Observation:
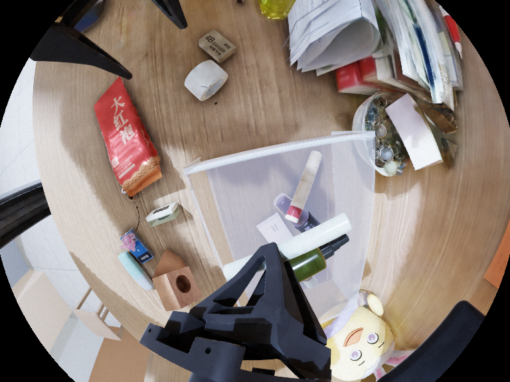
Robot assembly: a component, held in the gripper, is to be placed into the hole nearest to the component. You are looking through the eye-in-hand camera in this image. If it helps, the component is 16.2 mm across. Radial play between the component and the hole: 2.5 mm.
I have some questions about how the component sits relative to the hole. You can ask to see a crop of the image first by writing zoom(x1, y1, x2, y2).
zoom(140, 210, 260, 330)
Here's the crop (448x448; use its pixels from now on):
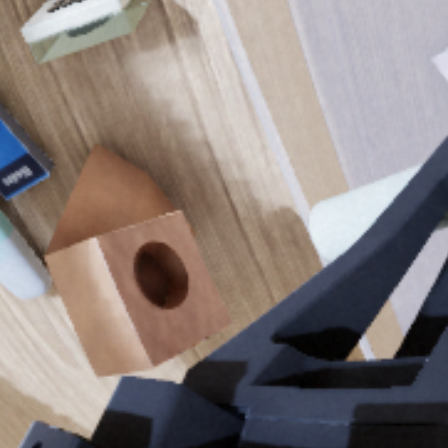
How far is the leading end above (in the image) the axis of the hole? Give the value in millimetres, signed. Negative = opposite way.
-3.9
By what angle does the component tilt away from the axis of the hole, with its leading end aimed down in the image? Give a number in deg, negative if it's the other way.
-1.4
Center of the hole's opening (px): (162, 275)
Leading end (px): (330, 232)
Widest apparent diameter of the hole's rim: 71 px
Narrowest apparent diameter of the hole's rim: 51 px
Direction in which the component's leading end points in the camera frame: [-0.82, 0.48, 0.31]
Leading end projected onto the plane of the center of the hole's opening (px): (167, 287)
